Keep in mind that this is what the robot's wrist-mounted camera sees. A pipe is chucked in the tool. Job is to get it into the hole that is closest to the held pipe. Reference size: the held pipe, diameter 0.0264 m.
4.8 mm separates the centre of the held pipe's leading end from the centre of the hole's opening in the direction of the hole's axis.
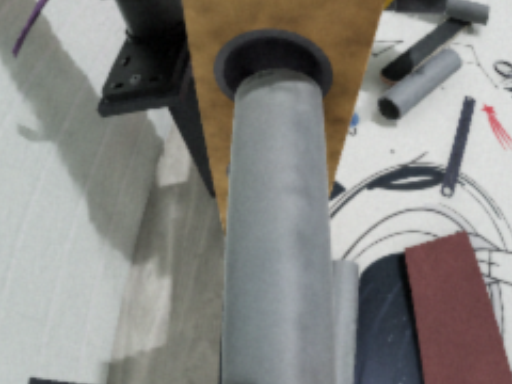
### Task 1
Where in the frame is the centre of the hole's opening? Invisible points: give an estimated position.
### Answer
[272, 75]
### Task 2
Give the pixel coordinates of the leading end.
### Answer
[278, 98]
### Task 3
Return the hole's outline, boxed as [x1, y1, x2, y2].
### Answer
[222, 37, 323, 109]
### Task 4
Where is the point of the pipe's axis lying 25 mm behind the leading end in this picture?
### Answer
[278, 163]
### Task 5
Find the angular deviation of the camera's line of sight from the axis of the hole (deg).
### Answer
42
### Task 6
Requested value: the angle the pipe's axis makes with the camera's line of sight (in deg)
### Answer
47
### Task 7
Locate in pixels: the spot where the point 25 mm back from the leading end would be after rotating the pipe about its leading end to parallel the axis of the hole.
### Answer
[270, 161]
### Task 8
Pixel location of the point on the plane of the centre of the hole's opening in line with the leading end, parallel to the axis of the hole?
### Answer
[280, 88]
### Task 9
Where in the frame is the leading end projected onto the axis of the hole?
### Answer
[270, 85]
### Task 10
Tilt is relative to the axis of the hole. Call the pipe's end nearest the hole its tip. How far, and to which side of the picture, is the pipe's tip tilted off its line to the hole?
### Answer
5° to the left
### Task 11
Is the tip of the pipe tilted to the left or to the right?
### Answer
The tip is tilted to the left.
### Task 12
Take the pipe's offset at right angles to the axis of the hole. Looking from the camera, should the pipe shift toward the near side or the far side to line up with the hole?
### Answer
Near side
